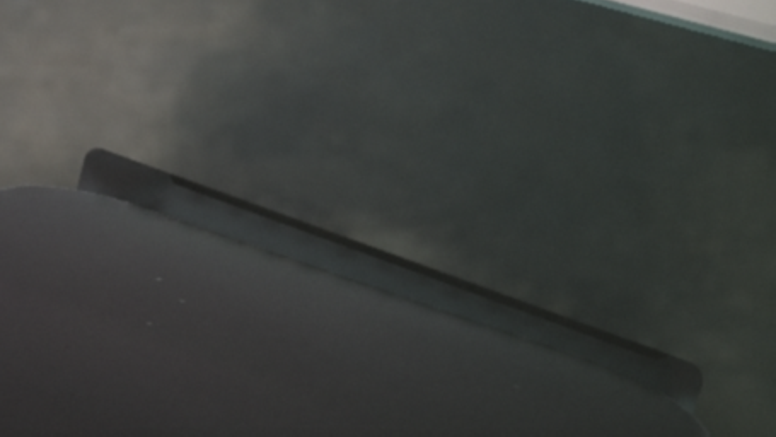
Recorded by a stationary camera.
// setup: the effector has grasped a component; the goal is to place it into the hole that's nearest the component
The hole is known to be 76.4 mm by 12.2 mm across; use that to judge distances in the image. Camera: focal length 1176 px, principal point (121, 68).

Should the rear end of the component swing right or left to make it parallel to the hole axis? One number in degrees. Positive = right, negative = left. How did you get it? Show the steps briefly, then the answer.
Leading end at (332, 316)
30 mm back along its center line: (259, 385)
If it were straight, that would be at (248, 414)
The difference has a component of 10.1 px right
At about 11.09 px/mm, that's 10.1 / 11.09 = 0.9 mm
Its rear end leans asin(0.9 / 30) = 2° that way, so its leading end points left
Answer: -2
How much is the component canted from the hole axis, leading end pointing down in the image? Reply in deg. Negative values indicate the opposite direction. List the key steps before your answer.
Leading end at (332, 316)
30 mm back along its center line: (259, 385)
If it were straight, that would be at (248, 414)
The difference has a component of 29.9 px up in the image
At about 11.04 px/mm, that's 29.9 / 11.04 = 2.7 mm
Its rear end leans asin(2.7 / 30) = 5° that way, so its leading end points down in the image
Answer: 5
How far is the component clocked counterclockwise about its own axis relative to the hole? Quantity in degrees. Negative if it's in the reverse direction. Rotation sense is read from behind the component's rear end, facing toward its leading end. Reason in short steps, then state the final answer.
Across its leading end, its midline runs from (90, 230) to (619, 418)
Matched to the hole, that would run from (92, 223) to (616, 426)
So it's rolled about 2° counterclockwise
Answer: 2
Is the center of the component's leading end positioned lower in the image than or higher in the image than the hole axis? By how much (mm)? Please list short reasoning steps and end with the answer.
Leading end at (332, 316), hole at (353, 291)
Gap along the axis ≈ 11.7 mm
Pushed straight in, it lands at (356, 288)
Its miss has a component of 3.3 px up in the image
Scale that way ≈ 8.13 px/mm
Offset = 3.3 / 8.13 = 0.4 mm
Answer: 0.4 mm higher
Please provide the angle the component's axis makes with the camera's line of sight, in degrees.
17
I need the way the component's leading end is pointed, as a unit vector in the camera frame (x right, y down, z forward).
[0.38, 0.00, 0.93]
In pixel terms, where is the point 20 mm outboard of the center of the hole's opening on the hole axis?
(310, 342)
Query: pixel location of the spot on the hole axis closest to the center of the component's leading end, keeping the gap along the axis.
(329, 319)
